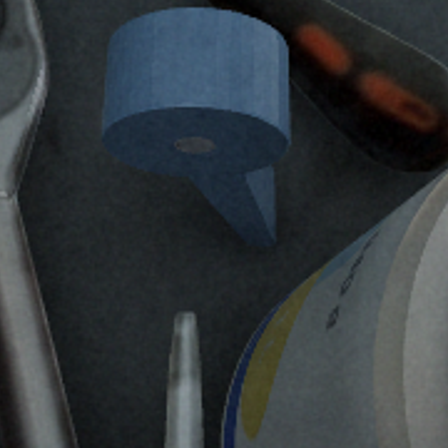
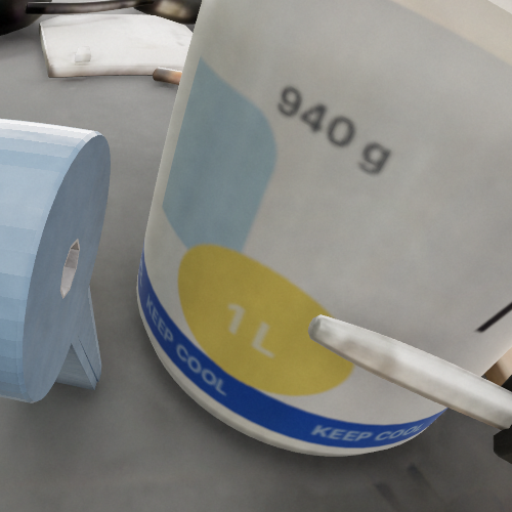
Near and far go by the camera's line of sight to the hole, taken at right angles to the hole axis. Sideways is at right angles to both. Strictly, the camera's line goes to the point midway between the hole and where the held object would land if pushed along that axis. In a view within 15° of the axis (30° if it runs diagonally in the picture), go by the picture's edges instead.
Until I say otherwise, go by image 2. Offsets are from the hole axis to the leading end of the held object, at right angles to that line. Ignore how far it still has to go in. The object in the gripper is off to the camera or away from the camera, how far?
To the camera, 2 mm.
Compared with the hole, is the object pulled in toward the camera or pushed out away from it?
Pulled in
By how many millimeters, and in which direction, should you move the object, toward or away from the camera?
2 mm away from the camera
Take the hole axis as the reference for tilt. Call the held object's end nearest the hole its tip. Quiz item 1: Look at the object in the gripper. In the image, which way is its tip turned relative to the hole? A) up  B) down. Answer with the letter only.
A
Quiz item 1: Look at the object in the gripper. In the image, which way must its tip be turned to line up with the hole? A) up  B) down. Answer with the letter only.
B
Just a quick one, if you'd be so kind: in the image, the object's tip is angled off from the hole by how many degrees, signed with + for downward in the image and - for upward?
-5°
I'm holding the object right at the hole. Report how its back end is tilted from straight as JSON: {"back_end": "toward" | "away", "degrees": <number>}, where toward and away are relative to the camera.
{"back_end": "away", "degrees": 8}
